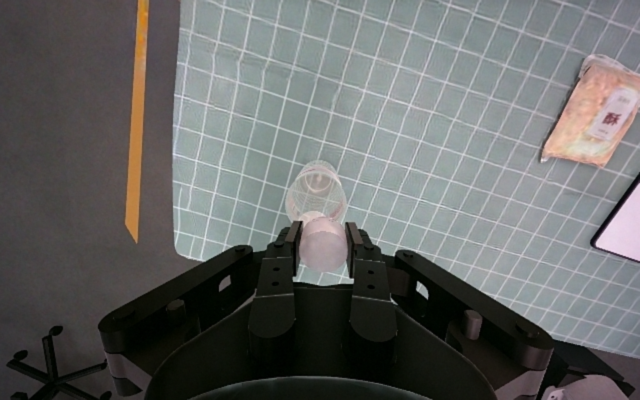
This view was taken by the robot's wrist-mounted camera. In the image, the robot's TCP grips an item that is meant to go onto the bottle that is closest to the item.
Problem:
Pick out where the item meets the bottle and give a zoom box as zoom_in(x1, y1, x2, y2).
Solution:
zoom_in(270, 180, 370, 280)
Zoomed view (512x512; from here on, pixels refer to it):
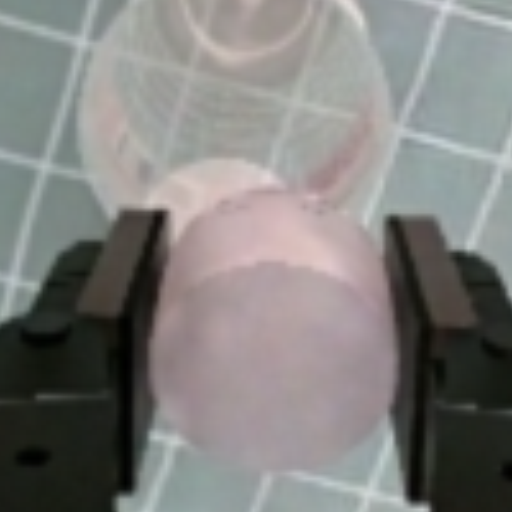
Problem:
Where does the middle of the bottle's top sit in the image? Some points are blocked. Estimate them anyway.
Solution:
(222, 238)
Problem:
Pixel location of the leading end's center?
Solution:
(275, 287)
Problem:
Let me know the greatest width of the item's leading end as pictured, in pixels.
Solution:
221
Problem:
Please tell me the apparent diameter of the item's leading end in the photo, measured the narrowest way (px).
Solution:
195
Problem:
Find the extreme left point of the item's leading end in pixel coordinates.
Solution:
(164, 281)
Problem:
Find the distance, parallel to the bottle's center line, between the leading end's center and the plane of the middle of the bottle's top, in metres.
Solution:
0.018 m
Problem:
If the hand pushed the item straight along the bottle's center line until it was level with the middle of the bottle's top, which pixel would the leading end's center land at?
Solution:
(274, 237)
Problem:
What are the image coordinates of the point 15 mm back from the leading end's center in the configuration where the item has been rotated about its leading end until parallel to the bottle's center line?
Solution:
(275, 338)
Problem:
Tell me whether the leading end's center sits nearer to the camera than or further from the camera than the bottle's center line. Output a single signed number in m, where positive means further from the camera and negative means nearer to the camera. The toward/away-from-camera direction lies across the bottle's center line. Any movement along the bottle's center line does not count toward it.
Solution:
-0.001
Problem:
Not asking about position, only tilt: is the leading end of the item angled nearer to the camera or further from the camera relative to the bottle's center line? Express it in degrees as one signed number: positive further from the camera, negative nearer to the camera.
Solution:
-4
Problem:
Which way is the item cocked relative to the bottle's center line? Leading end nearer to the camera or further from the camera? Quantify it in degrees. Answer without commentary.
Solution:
4° nearer
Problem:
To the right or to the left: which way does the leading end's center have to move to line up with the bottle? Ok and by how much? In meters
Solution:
0.008 m left
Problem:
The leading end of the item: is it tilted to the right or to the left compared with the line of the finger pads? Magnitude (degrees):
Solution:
0°
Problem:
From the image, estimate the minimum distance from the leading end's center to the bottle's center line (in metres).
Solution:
0.008
